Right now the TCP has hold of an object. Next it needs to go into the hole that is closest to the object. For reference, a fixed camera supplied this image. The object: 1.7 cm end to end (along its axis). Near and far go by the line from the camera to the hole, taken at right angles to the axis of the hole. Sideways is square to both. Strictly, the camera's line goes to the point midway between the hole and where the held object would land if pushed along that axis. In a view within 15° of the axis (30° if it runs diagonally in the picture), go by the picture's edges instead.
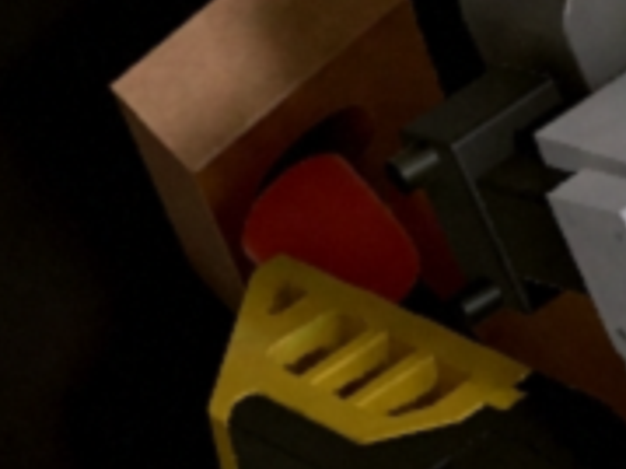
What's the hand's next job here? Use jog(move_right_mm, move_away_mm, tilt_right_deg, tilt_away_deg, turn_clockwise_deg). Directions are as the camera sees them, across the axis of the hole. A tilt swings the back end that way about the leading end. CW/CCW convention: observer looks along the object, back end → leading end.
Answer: jog(5.1, 4.1, -1, 4, 0)
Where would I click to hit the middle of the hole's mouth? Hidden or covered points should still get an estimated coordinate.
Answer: x=314, y=164
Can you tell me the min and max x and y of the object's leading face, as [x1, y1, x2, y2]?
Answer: [239, 150, 344, 256]
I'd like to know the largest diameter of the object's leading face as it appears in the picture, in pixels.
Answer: 134 px
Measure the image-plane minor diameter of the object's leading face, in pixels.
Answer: 61 px
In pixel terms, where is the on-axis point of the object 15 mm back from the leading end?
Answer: x=372, y=284
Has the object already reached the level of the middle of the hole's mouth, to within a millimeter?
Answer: No
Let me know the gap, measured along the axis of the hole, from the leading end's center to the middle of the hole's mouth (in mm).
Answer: 3.4 mm
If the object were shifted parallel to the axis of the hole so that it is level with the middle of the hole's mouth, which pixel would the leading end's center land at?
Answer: x=274, y=184
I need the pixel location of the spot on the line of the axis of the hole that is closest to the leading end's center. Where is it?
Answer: x=332, y=183
